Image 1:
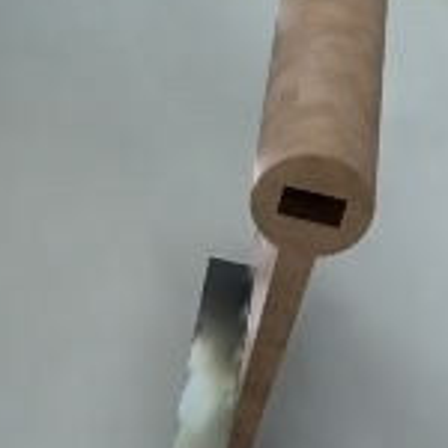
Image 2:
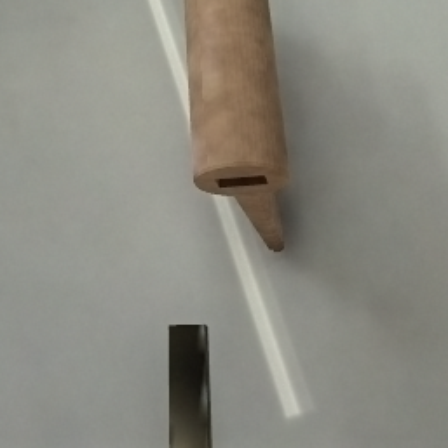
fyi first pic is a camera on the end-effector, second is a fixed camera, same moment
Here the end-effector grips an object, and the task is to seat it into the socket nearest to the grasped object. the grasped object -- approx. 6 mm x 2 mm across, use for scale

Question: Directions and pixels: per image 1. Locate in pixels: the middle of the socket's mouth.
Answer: (311, 207)
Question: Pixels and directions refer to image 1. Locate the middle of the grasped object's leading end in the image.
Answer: (231, 268)
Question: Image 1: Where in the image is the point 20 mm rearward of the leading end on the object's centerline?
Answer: (214, 363)
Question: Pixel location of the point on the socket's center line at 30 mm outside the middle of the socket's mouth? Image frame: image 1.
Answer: (297, 343)
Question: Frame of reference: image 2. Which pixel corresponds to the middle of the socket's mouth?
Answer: (241, 181)
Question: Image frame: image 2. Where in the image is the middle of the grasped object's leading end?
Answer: (188, 326)
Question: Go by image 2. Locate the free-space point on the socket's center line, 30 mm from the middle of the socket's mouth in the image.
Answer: (258, 374)
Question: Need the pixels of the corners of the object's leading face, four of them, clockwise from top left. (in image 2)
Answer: (168, 325), (205, 324), (208, 327), (171, 327)
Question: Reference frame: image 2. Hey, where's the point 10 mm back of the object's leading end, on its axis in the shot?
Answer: (189, 398)
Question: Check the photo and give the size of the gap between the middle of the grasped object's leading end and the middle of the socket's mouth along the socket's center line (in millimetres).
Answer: 23.5 mm
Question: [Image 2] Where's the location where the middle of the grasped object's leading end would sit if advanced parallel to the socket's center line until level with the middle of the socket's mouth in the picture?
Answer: (181, 178)
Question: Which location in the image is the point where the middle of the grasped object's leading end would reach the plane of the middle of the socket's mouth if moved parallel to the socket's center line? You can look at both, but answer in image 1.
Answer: (247, 165)
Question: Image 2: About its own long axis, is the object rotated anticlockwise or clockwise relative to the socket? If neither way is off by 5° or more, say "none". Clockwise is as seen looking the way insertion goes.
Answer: none
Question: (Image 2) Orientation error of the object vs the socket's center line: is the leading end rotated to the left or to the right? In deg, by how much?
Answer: Right, 1°
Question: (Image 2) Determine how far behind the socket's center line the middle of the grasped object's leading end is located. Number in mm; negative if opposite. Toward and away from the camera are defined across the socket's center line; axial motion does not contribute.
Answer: -2.5
